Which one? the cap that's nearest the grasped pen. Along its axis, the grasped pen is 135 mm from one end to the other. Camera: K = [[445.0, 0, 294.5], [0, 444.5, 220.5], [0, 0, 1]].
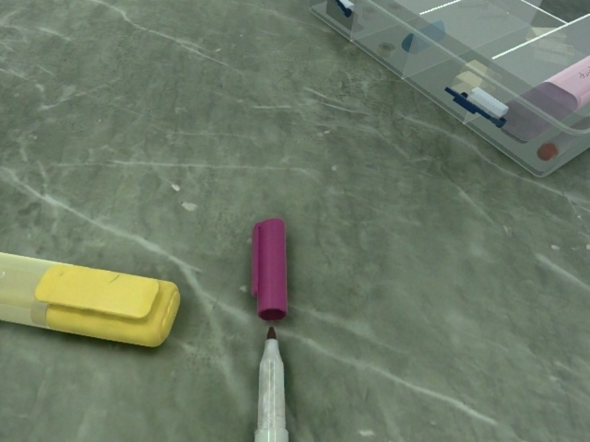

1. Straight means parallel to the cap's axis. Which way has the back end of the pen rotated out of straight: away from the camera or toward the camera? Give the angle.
Toward the camera, 3°
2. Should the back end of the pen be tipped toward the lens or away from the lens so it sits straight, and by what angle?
Away from the lens, 3°
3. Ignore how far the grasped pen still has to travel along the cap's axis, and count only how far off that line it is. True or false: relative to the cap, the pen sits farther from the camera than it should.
False
